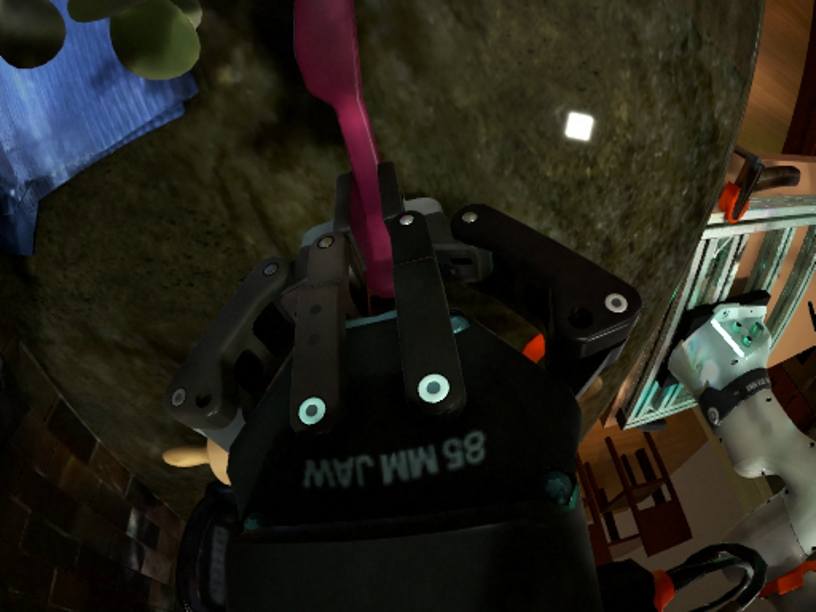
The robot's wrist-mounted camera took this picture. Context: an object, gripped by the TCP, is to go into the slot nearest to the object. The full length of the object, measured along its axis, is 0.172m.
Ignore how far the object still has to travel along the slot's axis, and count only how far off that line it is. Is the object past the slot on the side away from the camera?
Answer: No
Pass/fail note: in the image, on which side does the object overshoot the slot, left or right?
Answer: Right
